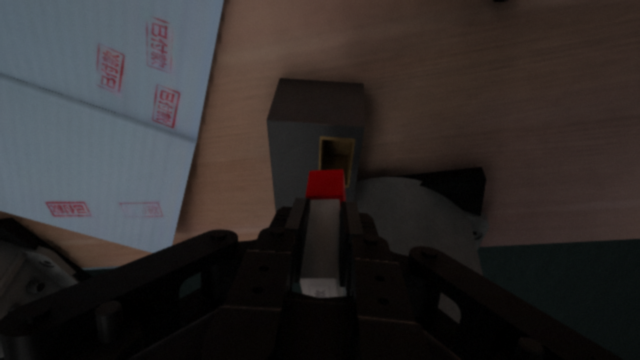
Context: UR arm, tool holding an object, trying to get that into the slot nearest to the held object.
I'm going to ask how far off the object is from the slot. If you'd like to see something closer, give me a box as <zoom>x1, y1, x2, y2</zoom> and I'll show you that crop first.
<zoom>170, 50, 480, 360</zoom>
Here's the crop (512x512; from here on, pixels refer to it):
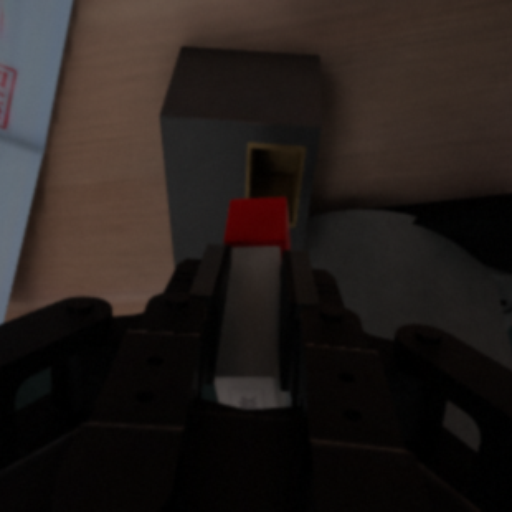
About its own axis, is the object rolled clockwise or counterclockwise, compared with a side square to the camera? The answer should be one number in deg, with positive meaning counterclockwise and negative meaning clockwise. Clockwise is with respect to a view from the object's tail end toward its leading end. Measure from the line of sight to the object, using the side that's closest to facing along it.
+8
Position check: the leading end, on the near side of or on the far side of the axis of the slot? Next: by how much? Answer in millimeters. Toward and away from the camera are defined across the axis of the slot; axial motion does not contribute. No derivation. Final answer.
10.5 mm to the near side
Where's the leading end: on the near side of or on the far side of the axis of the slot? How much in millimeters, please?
10.5 mm to the near side
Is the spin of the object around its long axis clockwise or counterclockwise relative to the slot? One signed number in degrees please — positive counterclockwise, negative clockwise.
+8
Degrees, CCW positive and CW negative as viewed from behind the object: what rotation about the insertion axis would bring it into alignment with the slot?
-8°
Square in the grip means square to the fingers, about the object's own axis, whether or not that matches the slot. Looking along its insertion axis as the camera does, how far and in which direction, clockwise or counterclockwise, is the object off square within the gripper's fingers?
It's 9° counterclockwise off square in the fingers.
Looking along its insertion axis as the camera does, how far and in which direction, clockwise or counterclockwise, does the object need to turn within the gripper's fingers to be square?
It needs to turn 9° clockwise in the fingers.
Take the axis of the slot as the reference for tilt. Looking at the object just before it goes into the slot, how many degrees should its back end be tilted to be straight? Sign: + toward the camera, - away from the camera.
-6°
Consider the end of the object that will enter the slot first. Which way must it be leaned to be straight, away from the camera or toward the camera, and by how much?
Toward the camera, 6°
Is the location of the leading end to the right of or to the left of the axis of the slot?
Left
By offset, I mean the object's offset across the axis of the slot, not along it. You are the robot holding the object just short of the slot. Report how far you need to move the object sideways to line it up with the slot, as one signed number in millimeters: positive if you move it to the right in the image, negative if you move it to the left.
+2.2 mm
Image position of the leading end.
(263, 241)
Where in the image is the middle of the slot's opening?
(273, 187)
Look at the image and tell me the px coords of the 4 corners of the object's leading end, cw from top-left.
(229, 198), (287, 195), (293, 280), (242, 281)
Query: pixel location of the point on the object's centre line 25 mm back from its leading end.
(259, 296)
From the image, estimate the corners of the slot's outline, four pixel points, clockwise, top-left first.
(250, 148), (302, 151), (292, 223), (247, 219)
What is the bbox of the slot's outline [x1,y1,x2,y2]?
[247, 148, 302, 223]
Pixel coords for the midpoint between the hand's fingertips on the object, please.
(254, 289)
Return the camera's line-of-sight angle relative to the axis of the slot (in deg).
43
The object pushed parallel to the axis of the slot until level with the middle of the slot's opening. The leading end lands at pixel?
(268, 167)
